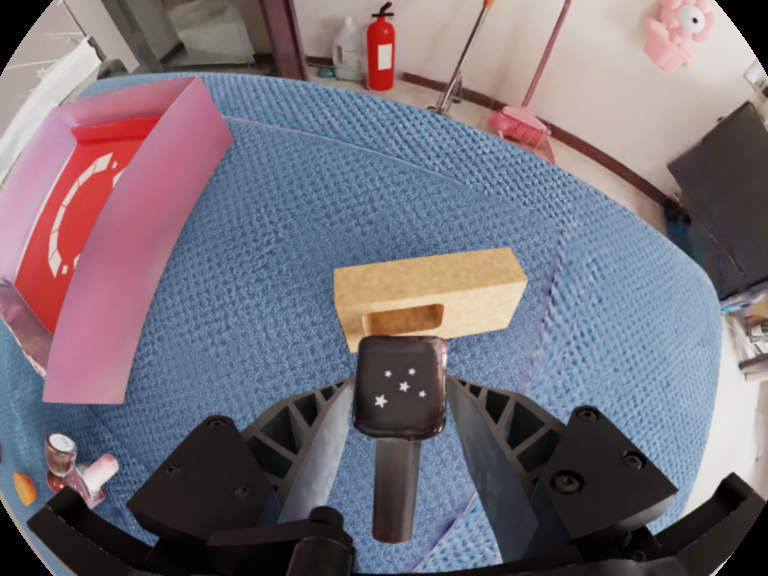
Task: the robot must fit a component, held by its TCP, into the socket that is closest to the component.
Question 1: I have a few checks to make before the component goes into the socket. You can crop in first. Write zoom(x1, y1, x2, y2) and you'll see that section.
zoom(230, 226, 580, 576)
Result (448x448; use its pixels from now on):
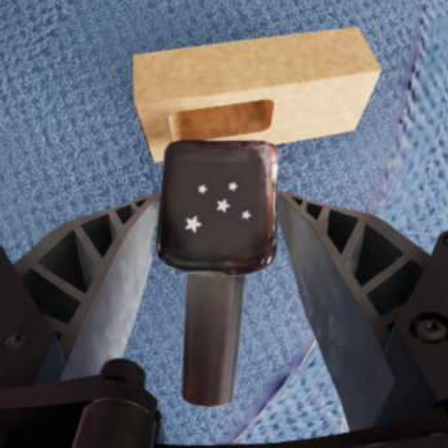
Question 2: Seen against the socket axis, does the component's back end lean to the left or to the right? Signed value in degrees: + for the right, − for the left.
-13
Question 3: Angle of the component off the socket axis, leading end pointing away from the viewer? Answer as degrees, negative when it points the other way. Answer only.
-13
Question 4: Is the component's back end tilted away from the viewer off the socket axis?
Yes
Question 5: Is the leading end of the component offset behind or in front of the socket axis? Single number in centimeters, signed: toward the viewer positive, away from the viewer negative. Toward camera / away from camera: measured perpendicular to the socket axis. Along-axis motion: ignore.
0.45
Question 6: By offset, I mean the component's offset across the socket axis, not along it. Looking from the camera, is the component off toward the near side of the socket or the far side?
Near side
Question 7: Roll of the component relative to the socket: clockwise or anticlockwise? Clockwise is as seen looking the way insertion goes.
Anticlockwise
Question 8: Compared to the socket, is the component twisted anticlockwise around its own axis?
Yes
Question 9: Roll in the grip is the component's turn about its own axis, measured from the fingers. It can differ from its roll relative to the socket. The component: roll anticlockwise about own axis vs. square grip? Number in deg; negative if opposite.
8
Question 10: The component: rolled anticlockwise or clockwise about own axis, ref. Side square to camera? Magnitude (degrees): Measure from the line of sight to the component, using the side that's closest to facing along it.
8° anticlockwise
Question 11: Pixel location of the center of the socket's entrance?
[222, 122]
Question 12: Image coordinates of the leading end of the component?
[223, 148]
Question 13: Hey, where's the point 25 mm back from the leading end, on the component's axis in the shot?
[219, 228]
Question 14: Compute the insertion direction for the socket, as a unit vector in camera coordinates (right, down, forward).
[-0.13, -0.75, 0.64]
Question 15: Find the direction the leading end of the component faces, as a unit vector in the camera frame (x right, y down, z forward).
[0.06, -0.90, 0.43]
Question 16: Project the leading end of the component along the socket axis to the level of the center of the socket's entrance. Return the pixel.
[216, 116]
